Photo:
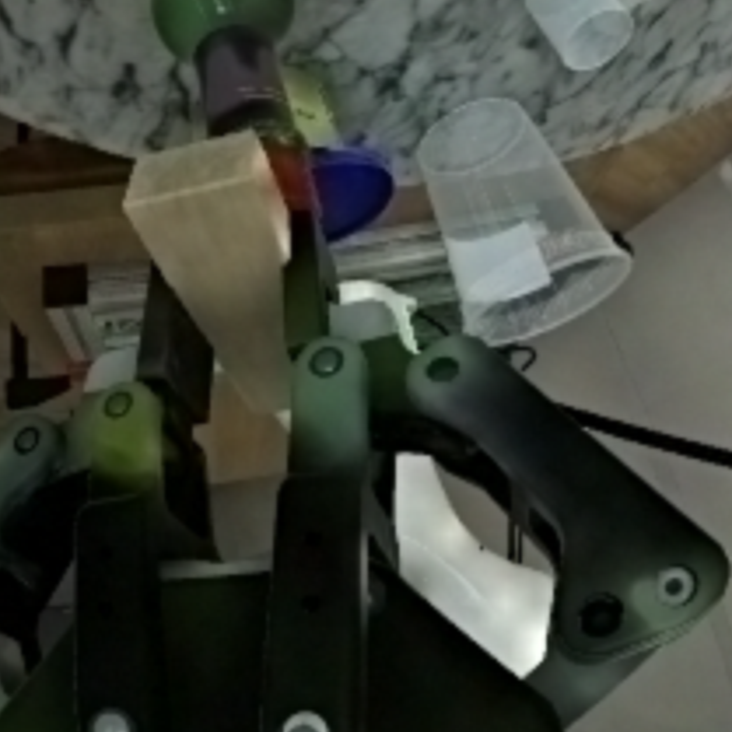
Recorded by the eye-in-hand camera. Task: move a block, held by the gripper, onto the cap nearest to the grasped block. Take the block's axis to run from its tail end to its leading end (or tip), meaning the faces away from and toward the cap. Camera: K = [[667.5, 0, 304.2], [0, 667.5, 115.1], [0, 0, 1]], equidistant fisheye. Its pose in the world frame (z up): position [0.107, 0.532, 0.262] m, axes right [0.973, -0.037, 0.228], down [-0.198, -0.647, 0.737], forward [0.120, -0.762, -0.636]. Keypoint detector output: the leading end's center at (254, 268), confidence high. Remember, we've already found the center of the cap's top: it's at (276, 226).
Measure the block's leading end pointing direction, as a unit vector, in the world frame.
[0.17, -0.28, -0.95]
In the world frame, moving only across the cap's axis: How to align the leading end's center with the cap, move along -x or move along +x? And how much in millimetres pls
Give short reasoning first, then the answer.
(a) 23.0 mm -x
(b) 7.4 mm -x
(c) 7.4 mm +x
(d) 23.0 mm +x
Move right ≈ 7.3 mm, along [1.00, 0.03, 0.00]
Move farther from the camera ≈ 4.7 mm, along [0.03, -1.00, 0.00]
x: 7.3 × 1.0 + 4.7 × 0.03 = 7.4 mm
Final answer: c
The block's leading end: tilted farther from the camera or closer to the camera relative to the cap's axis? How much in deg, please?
Farther, 17 degrees
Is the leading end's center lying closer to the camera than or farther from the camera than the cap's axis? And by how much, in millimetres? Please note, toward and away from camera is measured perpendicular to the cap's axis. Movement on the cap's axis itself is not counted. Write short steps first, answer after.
Leading end at (254, 268), cap at (276, 226)
Gap along the axis ≈ 12.5 mm
Pushed straight on, it lands at (244, 222)
Its miss has a component of 10.2 px closer to the camera
Scale that way ≈ 2.17 px/mm
Offset = 10.2 / 2.17 = 4.7 mm
Final answer: Closer, 4.7 mm
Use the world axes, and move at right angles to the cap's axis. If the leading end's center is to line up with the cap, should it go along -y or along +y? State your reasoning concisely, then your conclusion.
Move right ≈ 7.3 mm, along [1.00, 0.03, 0.00]
Move farther from the camera ≈ 4.7 mm, along [0.03, -1.00, 0.00]
y: 7.3 × 0.03 + 4.7 × -1.0 = -4.5 mm
Final answer: -y
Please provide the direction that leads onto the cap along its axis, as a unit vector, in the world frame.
[0.00, 0.00, -1.00]
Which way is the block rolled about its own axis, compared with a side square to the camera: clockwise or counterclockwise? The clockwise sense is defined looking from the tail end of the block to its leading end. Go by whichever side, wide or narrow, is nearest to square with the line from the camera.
Counterclockwise
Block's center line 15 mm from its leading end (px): (253, 319)
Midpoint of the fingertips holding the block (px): (246, 251)
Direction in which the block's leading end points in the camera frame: [-0.04, -0.55, 0.83]
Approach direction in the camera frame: [-0.23, -0.74, 0.64]
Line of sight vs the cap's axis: 59 degrees
